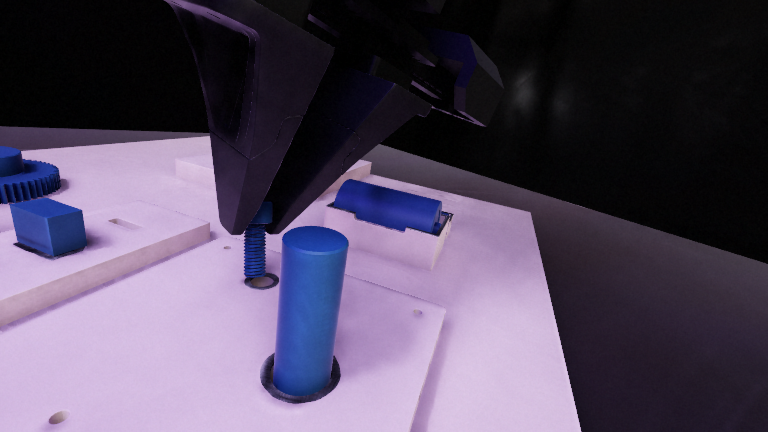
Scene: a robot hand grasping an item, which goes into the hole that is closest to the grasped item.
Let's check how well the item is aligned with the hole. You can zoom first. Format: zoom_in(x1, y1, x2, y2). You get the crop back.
zoom_in(160, 160, 300, 300)
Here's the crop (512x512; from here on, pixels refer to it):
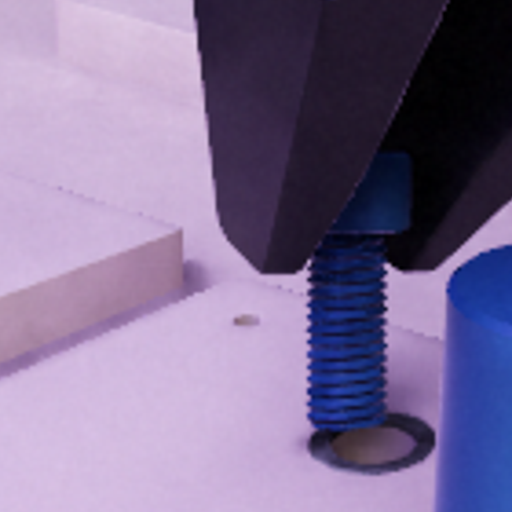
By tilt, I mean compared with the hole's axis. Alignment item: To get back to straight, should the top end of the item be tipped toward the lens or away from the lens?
The top end should be tipped 19° toward the lens.
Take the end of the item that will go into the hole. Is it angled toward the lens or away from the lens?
Toward the lens
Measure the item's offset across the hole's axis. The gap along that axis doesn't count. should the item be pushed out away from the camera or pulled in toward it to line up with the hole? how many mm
pushed out away from the camera, 1.3 mm
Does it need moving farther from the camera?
Yes.
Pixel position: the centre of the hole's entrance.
(373, 441)
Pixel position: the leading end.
(346, 421)
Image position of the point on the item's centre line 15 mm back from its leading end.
(347, 279)
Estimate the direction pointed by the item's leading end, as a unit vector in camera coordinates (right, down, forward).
[-0.02, 1.00, 0.05]
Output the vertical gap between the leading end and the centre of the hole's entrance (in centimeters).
0.33
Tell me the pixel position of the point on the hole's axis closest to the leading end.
(374, 414)
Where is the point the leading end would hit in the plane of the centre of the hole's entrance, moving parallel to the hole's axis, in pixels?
(345, 448)
